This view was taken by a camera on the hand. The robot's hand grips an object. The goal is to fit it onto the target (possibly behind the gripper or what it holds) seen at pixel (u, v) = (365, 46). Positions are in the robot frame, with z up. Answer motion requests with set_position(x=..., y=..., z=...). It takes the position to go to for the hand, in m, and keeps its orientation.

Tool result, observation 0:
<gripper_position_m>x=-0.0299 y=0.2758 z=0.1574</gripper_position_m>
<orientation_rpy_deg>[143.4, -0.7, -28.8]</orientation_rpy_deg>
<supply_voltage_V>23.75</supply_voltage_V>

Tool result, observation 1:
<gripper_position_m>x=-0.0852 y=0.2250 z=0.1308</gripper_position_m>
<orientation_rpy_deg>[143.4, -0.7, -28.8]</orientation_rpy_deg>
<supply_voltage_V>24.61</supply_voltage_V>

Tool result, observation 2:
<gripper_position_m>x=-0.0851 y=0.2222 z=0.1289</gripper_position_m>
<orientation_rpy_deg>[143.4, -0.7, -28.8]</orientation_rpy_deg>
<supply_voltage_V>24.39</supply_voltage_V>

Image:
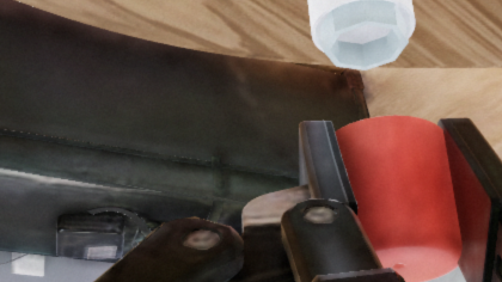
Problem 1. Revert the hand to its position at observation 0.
set_position(x=-0.0299, y=0.2758, z=0.1574)
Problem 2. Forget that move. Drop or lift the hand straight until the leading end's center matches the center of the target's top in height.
set_position(x=-0.0851, y=0.2222, z=0.1045)
